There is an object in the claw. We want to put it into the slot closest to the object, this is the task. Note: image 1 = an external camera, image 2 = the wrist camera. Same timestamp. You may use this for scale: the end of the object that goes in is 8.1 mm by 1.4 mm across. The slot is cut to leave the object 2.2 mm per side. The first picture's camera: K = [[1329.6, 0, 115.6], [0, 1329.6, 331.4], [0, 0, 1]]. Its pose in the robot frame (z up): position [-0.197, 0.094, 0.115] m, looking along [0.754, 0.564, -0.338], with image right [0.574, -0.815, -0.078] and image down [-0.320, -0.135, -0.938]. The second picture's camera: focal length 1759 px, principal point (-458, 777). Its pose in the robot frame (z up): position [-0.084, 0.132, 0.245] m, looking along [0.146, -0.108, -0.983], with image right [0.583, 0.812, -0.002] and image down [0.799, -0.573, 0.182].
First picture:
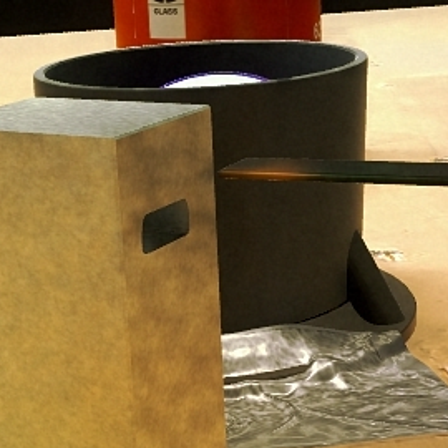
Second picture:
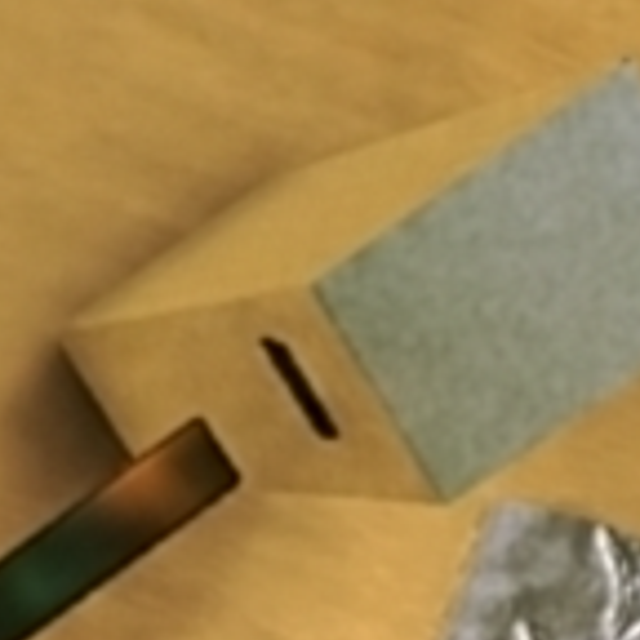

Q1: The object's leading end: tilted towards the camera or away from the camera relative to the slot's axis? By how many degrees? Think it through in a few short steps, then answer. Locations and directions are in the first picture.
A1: If it were straight, the object would be seen about 60° from end-on
It's seen about 60° from end-on
Its back end leans 60 - 60 = 0°
=> 0 deg

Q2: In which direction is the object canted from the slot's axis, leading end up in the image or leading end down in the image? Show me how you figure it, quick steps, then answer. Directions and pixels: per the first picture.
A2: Leading end at (230, 167)
20 mm back along its center line: (369, 169)
If it were straight, that would be at (367, 177)
The difference has a component of 8.2 px up in the image
At about 8.03 px/mm, that's 8.2 / 8.03 = 1.0 mm
Its back end leans asin(1.0 / 20) = 3° that way, so its leading end points down in the image
=> down

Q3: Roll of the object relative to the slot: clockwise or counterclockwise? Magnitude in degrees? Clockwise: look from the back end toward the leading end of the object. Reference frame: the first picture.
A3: counterclockwise, 2 deg

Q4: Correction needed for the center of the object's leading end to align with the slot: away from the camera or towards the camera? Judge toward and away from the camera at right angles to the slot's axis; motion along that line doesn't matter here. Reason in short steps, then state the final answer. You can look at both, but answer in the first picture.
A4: The first picture: leading end at (230, 167), slot at (165, 225)
The second picture: leading end at (223, 446), slot at (300, 388)
Let g be the gap along the axis, d the offset away from the first picture's camera, and s the offset downward in the first picture
s ≈ -8.8 mm
In the first picture it looks 7.7 mm out along the axis: 0.84 g + 0.54 d + 0.01 s = 7.7
In the second picture it looks 0.4 mm across the axis (down is positive): 0.87 d - 0.48 s = 0.4
Solving: g = 12.1 mm, d = -4.4 mm
=> away

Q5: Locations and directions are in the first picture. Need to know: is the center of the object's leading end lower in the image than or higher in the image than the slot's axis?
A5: higher

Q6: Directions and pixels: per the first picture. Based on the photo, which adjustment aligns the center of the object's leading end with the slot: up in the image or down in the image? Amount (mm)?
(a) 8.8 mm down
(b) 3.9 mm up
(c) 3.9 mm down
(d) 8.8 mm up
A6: a

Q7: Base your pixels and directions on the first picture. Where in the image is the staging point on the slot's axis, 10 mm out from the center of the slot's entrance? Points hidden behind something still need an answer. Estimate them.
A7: (226, 232)

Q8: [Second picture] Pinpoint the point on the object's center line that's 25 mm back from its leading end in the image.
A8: (9, 605)

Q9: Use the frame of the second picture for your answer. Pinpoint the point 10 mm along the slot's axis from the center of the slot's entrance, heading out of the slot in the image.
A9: (215, 447)

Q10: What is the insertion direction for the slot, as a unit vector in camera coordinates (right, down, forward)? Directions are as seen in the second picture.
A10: [0.81, -0.57, -0.11]

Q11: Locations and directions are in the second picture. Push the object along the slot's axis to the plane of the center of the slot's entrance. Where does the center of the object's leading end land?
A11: (334, 369)

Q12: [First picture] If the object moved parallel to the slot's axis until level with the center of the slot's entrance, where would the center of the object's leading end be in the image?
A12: (154, 161)
